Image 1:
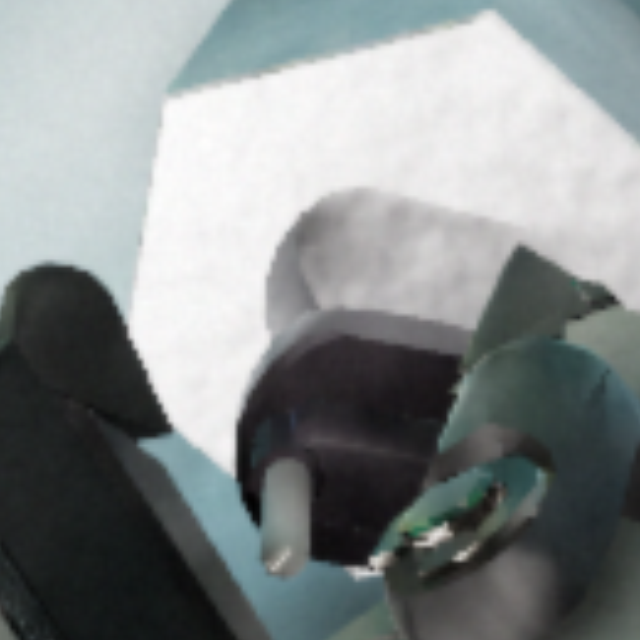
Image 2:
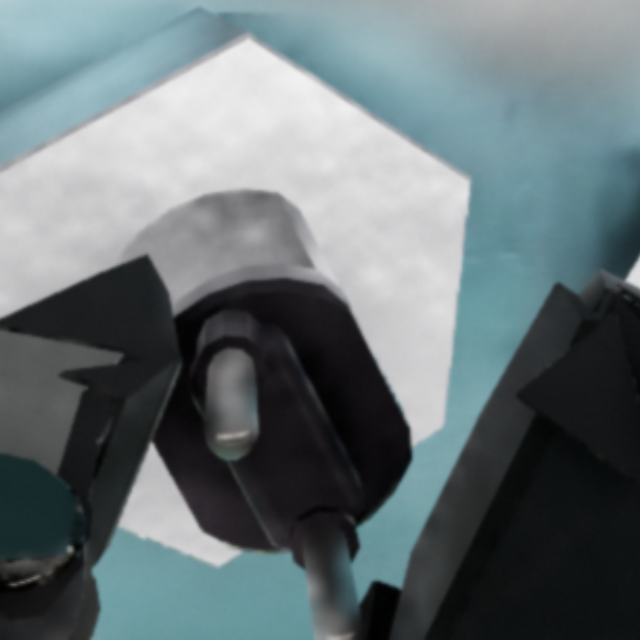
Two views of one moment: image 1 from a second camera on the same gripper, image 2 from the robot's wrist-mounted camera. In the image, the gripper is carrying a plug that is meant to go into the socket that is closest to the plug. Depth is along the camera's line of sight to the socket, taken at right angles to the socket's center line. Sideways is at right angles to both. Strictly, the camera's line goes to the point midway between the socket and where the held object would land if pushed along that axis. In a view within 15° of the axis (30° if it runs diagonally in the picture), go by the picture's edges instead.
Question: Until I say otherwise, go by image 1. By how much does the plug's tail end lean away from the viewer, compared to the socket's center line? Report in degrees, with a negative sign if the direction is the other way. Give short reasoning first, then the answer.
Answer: Leading end at [388, 425]
10 mm back along its center line: [391, 476]
If it were straight, that would be at [369, 487]
The difference has a component of 14.8 px toward the viewer
At about 9.07 px/mm, that's 14.8 / 9.07 = 1.6 mm
Its tail end leans asin(1.6 / 10) = 9° that way, so its leading end points away from the viewer
Answer: -9
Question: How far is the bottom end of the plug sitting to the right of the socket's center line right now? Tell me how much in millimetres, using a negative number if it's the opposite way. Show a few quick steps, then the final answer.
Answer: Leading end at [388, 425], socket at [418, 318]
Gap along the axis ≈ 20.0 mm
Pushed straight in, it lands at [419, 319]
Its miss has a component of 1.8 px to the right
Scale that way ≈ 9.45 px/mm
Offset = 1.8 / 9.45 = 0.2 mm
Answer: 0.2
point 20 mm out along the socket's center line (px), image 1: [386, 424]
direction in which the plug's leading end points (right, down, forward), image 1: [-0.05, -0.27, 0.96]
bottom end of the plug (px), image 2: [273, 394]
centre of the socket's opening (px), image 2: [232, 319]
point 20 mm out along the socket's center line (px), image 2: [273, 395]
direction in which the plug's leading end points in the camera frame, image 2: [-0.06, -0.15, 0.99]
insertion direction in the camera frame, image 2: [-0.27, -0.22, 0.94]
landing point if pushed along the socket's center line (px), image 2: [232, 317]
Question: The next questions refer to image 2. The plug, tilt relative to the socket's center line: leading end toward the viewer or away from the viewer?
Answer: away
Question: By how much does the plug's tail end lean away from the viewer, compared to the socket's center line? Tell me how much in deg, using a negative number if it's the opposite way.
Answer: -10
